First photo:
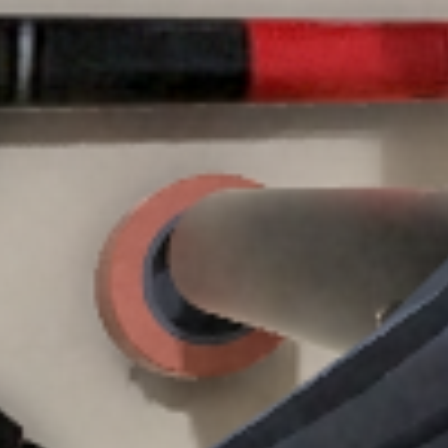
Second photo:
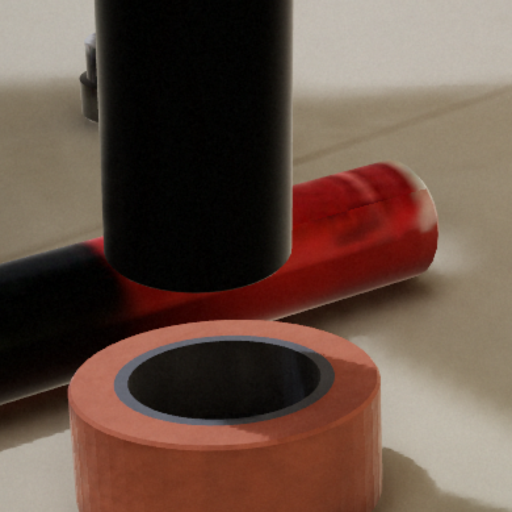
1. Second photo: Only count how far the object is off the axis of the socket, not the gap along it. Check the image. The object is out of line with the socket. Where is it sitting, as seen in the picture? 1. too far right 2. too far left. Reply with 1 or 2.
2
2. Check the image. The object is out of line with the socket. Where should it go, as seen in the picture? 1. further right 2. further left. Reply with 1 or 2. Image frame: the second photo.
1
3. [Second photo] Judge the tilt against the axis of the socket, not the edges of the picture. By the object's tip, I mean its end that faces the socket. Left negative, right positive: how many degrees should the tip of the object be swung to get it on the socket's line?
2°
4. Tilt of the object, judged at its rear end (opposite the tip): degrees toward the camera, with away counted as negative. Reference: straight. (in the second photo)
6°
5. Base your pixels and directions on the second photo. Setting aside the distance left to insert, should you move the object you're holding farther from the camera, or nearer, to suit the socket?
Nearer
